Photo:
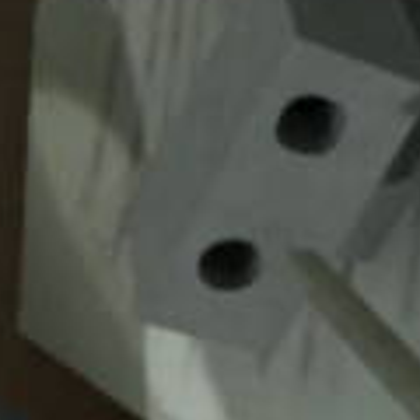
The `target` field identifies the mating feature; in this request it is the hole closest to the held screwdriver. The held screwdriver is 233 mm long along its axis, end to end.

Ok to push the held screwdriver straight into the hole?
No. Swing the held screwdriver's tail end 16° left and 7° away from the camera, pivoting on its leading end. Shift the held screwdriver 0.8 cm right and 0.4 cm towards the camera. Then push it straight in.

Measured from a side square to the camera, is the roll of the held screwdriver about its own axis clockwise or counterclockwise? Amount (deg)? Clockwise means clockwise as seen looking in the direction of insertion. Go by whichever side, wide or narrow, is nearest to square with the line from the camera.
Can't tell exactly from this view: somewhere between 61° clockwise and 31° clockwise. A closer look or another angle would help.

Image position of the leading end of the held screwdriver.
[289, 250]

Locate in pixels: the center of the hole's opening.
[311, 125]

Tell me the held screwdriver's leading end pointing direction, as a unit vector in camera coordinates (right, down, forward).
[-0.50, -0.39, 0.77]

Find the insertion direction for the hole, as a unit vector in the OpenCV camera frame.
[-0.26, -0.58, 0.77]

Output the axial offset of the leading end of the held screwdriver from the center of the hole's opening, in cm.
2.5 cm

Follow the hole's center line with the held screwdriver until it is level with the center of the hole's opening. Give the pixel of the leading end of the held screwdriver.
[267, 156]

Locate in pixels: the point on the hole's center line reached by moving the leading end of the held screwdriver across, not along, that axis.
[337, 218]

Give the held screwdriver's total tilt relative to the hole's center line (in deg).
17°
